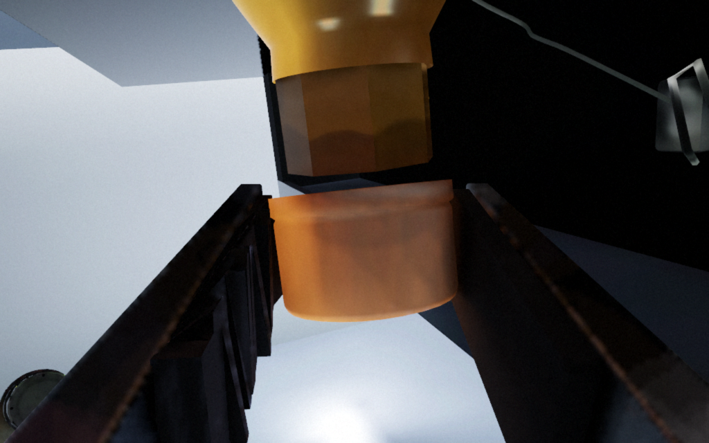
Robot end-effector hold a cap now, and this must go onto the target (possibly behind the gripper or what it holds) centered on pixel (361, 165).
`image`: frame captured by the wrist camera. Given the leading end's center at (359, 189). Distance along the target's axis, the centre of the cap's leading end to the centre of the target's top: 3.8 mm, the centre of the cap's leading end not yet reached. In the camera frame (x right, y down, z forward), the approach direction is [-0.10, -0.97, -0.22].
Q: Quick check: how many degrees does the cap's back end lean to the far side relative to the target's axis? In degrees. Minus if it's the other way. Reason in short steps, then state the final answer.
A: Leading end at (359, 189)
10 mm back along its center line: (365, 247)
If it were straight, that would be at (365, 245)
The difference has a component of 2.7 px to the near side
At about 1.61 px/mm, that's 2.7 / 1.61 = 1.7 mm
Its back end leans asin(1.7 / 10) = 10° that way, so its leading end points to the far side
=> -10
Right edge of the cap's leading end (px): (450, 179)
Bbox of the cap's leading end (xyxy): [268, 179, 451, 199]
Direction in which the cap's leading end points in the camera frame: [-0.11, -0.99, -0.06]
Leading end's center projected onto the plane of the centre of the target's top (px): (357, 167)
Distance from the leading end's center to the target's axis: 2.9 mm
